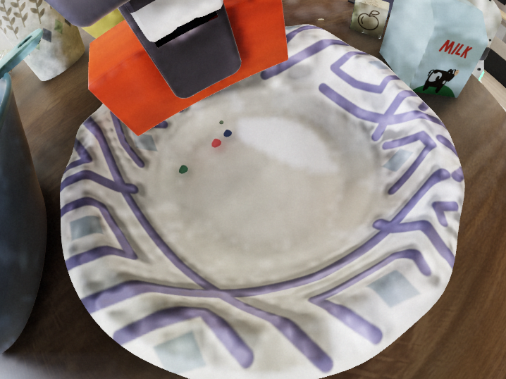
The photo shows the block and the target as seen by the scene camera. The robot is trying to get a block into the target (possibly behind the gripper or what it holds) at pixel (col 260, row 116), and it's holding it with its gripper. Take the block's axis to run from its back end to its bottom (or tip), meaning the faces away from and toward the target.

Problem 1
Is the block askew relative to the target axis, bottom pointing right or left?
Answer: Right
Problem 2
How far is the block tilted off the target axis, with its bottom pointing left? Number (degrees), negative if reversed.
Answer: -9
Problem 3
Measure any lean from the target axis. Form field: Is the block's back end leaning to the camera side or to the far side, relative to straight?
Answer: The back end leans 8° to the camera side.
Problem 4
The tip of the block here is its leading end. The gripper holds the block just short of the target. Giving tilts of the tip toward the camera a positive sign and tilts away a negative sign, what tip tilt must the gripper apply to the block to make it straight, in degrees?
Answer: +8°
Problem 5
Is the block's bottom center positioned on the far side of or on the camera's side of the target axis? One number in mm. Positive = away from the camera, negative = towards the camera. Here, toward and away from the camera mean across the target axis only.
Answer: 21
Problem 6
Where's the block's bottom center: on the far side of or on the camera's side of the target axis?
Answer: Far side
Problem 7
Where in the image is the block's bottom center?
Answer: (199, 72)
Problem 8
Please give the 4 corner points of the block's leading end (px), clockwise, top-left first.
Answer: (127, 89), (254, 24), (289, 60), (137, 138)
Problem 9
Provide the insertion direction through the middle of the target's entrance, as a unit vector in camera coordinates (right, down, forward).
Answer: [0.04, 0.45, 0.89]
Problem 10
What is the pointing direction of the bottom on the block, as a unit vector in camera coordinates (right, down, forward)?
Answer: [0.17, 0.29, 0.94]
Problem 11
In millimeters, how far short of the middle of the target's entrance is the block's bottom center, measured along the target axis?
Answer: 8 mm
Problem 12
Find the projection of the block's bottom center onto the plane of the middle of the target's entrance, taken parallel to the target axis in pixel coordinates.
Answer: (203, 89)
